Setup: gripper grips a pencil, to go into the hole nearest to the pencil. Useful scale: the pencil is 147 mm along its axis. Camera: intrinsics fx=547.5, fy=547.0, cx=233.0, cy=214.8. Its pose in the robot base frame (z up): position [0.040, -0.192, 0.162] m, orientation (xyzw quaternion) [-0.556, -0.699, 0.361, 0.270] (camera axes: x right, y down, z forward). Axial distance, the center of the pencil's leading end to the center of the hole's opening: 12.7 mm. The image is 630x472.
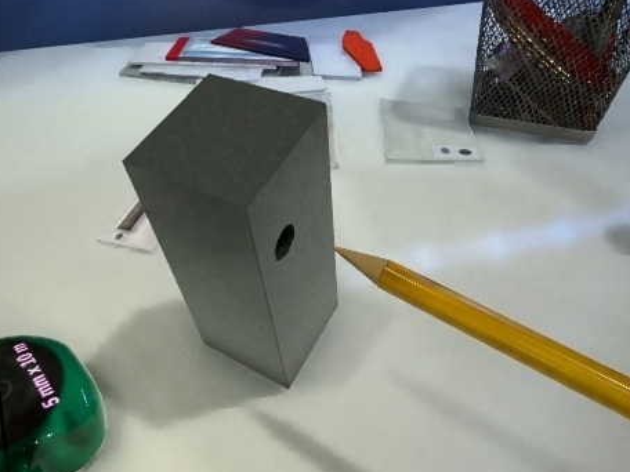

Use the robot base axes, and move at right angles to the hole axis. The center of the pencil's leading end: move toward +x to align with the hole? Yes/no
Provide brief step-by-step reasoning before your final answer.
Move toward the bottom of the picture ≈ 3.4 mm, along [0.63, -0.24, -0.74]
Move away from the viewer ≈ -0.3 mm, along [-0.69, 0.27, -0.67]
x: 3.4 × 0.63 + -0.3 × -0.69 = 2.3 mm
=> yes
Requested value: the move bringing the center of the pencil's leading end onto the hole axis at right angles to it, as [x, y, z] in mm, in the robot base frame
[2.3, -0.9, -2.3]
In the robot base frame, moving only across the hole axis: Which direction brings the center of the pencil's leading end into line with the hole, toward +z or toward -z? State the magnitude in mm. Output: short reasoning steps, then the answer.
Move toward the bottom of the picture ≈ 3.4 mm, along [0.63, -0.24, -0.74]
Move away from the viewer ≈ -0.3 mm, along [-0.69, 0.27, -0.67]
z: 3.4 × -0.74 + -0.3 × -0.67 = -2.3 mm
=> 2.3 mm -z
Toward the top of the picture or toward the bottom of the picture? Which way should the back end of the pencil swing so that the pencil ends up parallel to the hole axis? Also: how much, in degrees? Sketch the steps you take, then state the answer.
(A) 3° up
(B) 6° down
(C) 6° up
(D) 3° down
Leading end at (333, 247)
50 mm back along its center line: (542, 354)
If it were straight, that would be at (552, 332)
The difference has a component of 24.2 px toward the bottom of the picture
At about 4.81 px/mm, that's 24.2 / 4.81 = 5.0 mm
Its back end leans asin(5.0 / 50) = 6° that way, so its leading end points toward the top of the picture
=> C
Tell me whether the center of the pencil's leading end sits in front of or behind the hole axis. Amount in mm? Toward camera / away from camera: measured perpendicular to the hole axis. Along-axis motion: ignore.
0.3 mm behind
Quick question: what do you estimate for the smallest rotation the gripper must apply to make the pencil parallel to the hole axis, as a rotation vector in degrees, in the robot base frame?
[4, -2, 4]
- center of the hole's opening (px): (284, 242)
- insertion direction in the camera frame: [-0.82, -0.32, 0.47]
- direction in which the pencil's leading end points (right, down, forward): [-0.78, -0.41, 0.47]
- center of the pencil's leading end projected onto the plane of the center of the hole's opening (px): (289, 230)
